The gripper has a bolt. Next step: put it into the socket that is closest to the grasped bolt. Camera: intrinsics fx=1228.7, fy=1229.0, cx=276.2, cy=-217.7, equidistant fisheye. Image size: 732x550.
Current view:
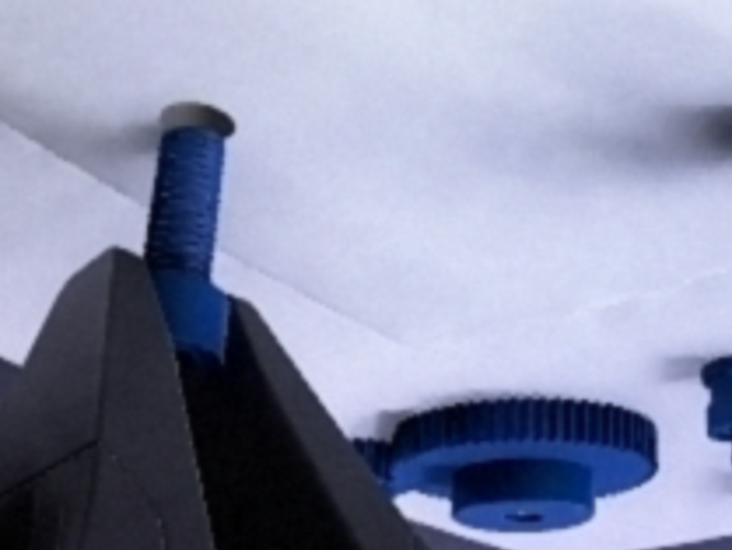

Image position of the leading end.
(193, 143)
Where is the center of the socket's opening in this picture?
(197, 123)
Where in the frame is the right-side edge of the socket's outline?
(234, 129)
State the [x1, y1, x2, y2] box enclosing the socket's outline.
[159, 103, 234, 142]
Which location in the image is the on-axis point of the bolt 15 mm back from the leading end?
(178, 252)
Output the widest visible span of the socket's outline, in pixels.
75 px
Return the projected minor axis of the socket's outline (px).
38 px
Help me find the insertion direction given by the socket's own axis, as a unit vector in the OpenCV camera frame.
[0.11, -0.68, 0.73]
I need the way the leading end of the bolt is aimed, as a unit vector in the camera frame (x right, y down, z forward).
[0.07, -0.67, 0.74]
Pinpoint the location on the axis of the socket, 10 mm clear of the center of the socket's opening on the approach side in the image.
(184, 196)
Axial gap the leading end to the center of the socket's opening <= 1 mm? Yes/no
yes
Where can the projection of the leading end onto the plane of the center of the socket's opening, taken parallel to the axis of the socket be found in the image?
(194, 138)
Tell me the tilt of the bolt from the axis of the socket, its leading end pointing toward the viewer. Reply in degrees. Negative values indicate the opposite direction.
-1
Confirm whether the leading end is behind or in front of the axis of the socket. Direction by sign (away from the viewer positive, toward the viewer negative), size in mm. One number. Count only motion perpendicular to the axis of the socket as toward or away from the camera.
3.7
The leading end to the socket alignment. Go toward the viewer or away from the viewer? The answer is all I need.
toward
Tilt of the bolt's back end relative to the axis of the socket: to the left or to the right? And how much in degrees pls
right, 2°
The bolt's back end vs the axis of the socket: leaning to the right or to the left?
right
